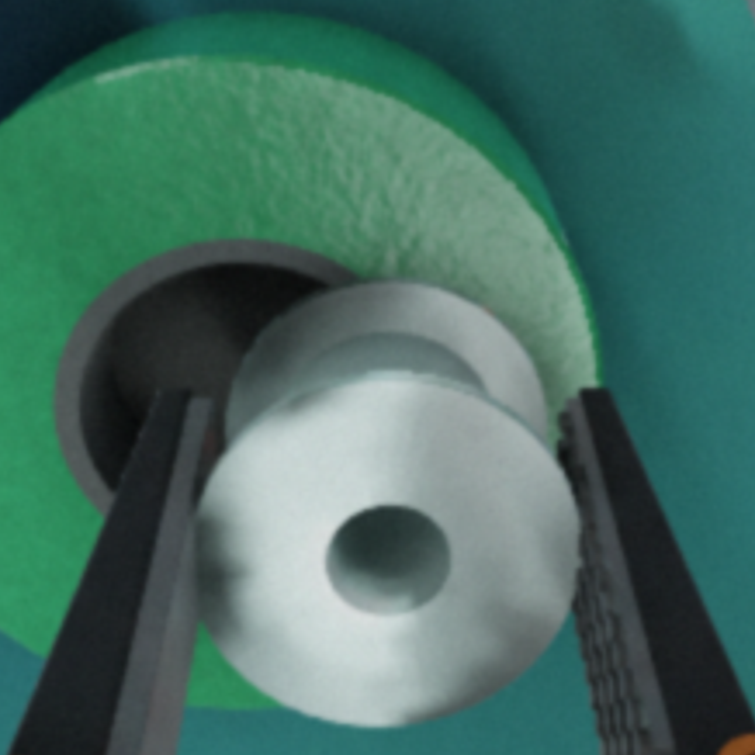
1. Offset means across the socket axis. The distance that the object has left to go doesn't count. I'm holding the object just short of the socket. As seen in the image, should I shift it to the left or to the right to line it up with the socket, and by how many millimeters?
To the left, 22.3 mm
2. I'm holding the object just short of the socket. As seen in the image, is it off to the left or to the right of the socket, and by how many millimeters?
To the right, 22.3 mm
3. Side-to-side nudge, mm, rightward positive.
-22.3 mm
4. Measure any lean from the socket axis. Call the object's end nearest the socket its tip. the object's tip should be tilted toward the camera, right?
yes
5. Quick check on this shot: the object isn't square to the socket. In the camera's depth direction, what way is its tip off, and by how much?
Away from the camera, 2.3°
